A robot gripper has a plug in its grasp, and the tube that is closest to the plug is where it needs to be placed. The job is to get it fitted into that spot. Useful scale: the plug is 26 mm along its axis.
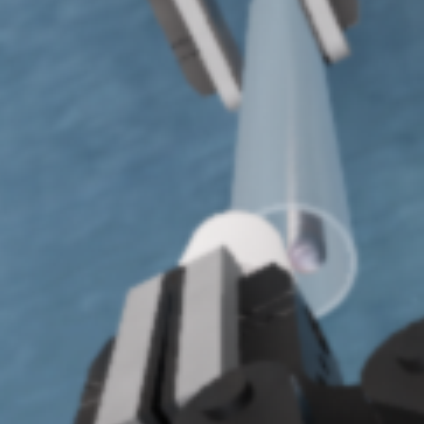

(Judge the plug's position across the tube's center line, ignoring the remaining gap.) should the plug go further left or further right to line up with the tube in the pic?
further right

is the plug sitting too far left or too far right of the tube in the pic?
too far left

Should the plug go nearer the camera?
No

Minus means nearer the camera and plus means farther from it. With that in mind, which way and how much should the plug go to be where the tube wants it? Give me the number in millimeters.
+2 mm

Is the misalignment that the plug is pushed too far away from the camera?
No
